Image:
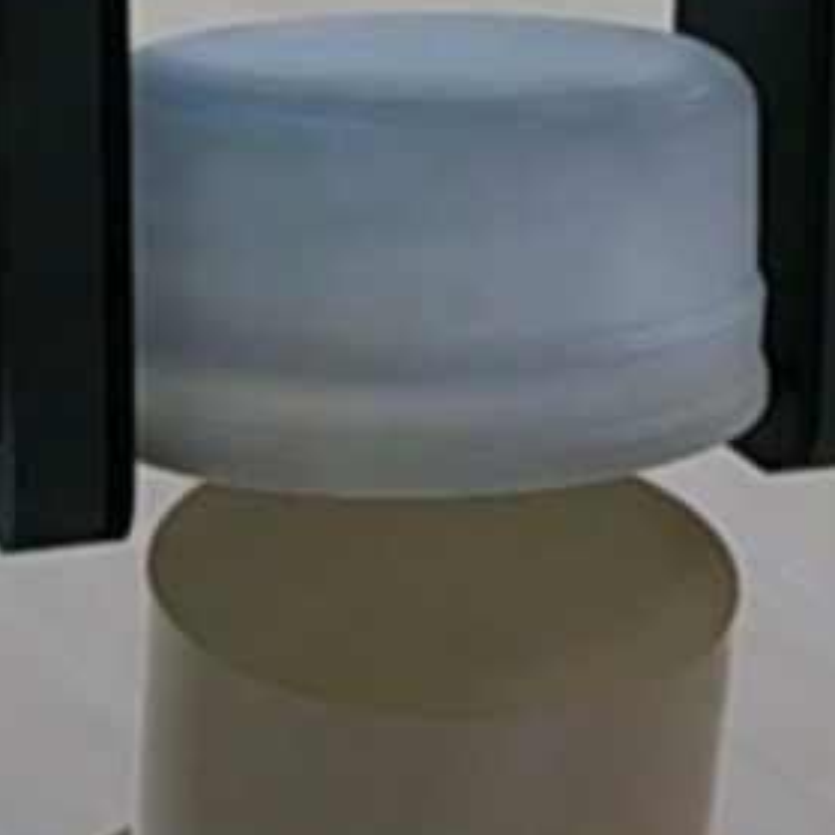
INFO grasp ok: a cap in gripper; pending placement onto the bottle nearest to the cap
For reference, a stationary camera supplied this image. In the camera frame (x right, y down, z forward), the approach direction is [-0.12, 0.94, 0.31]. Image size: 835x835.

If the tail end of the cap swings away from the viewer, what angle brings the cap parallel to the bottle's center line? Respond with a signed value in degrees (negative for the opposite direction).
-11

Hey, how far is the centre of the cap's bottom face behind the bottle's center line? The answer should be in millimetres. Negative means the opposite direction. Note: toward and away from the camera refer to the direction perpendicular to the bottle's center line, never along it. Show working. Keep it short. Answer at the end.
Lower end at x=426, y=400, bottle at x=447, y=563
Gap along the axis ≈ 8.1 mm
Pushed straight on, it lands at x=417, y=520
Its miss has a component of 41.5 px away from the viewer
Scale that way ≈ 7.95 px/mm
Offset = 41.5 / 7.95 = 5.2 mm
Answer: 5.2

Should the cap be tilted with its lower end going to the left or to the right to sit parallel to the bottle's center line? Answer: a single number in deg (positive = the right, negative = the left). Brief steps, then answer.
Lower end at x=426, y=400
20 mm back along its center line: x=426, y=74
If it were straight, that would be at x=452, y=92
The difference has a component of 28.0 px to the left
At about 17.06 px/mm, that's 28.0 / 17.06 = 1.6 mm
Its tail end leans asin(1.6 / 20) = 5° that way, so its lower end points to the right
Answer: -5

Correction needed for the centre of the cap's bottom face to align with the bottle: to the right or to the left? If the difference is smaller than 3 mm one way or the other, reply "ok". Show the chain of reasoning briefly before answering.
Lower end at x=426, y=400, bottle at x=447, y=563
Gap along the axis ≈ 8.1 mm
Pushed straight on, it lands at x=417, y=520
Its miss has a component of 34.0 px to the left
Scale that way ≈ 16.67 px/mm
Offset = 34.0 / 16.67 = 2.0 mm
Answer: ok

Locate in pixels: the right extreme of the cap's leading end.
x=766, y=396

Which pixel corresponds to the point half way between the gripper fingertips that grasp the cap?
x=422, y=378

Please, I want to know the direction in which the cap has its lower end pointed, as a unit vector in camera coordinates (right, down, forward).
[-0.02, 0.99, 0.13]

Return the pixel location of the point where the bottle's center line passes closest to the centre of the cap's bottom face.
x=458, y=442
